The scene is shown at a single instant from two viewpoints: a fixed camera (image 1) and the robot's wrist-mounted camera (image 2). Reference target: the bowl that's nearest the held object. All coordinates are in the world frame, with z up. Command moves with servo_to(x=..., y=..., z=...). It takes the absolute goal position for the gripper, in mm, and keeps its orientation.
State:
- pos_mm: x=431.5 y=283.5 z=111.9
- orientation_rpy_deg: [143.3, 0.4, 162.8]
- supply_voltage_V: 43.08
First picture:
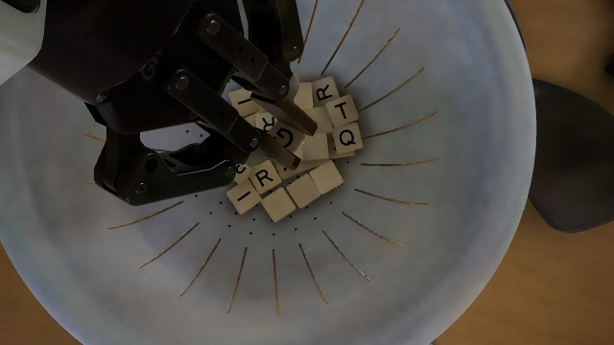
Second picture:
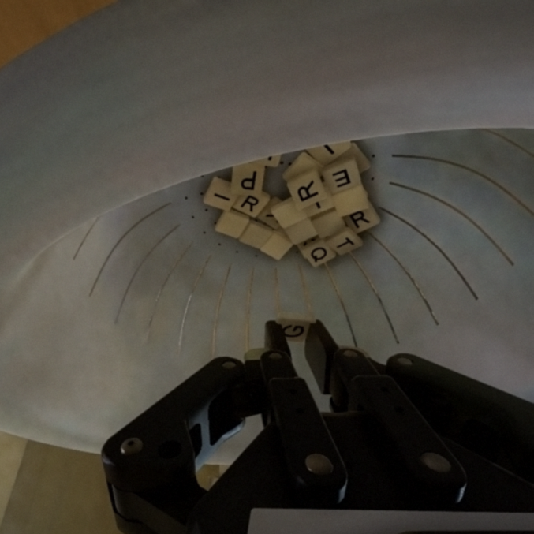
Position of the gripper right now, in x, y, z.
x=431.5 y=283.5 z=111.9
